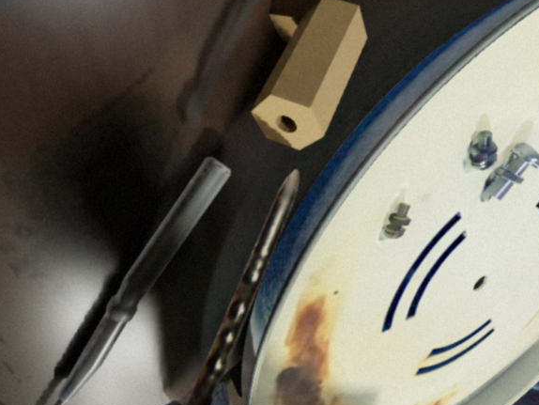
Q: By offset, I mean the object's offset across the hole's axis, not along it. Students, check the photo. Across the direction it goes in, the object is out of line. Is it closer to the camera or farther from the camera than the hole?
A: Farther
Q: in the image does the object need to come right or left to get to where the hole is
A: left
